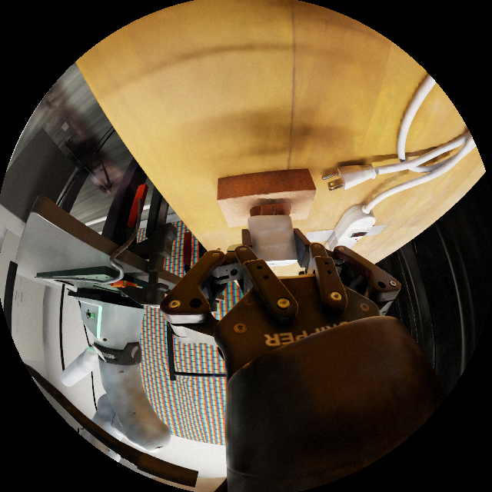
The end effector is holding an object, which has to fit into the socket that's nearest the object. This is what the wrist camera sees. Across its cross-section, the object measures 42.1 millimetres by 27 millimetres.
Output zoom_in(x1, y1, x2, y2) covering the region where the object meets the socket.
zoom_in(210, 170, 320, 280)
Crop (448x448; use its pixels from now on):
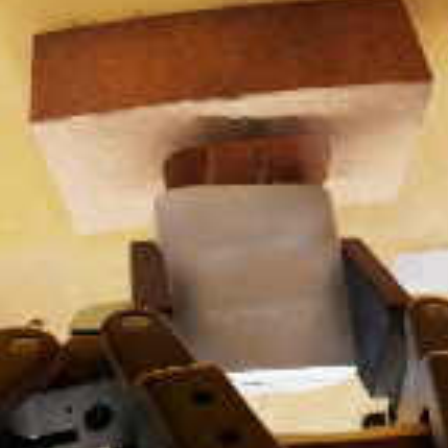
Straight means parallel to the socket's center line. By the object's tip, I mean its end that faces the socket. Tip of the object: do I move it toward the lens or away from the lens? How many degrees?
Away from the lens, 7°
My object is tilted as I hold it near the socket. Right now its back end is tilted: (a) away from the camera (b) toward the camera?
a
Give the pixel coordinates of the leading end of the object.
x=232, y=150
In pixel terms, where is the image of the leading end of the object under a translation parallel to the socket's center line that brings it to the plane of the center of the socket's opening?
x=232, y=150
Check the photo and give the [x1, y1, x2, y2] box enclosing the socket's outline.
[162, 135, 331, 207]
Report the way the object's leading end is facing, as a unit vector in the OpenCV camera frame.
[-0.06, -0.96, 0.28]
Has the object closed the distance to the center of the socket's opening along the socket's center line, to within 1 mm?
yes
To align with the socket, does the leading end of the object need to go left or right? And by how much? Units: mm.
right, 3 mm
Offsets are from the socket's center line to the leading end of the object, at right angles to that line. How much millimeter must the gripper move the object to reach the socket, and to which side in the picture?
3 mm to the right
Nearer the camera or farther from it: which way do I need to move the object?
Farther from it.
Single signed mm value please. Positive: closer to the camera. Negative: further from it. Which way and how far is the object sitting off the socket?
11
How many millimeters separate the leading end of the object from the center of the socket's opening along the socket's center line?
0 mm
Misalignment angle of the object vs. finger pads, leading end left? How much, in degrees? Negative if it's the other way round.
1
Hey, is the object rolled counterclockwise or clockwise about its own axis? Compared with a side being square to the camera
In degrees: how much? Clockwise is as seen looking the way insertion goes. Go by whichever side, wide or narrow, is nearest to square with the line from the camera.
clockwise, 12°
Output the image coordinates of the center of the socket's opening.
x=247, y=173
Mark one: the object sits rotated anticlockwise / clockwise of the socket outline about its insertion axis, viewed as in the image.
clockwise
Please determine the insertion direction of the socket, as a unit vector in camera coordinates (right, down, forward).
[-0.06, -0.92, 0.40]
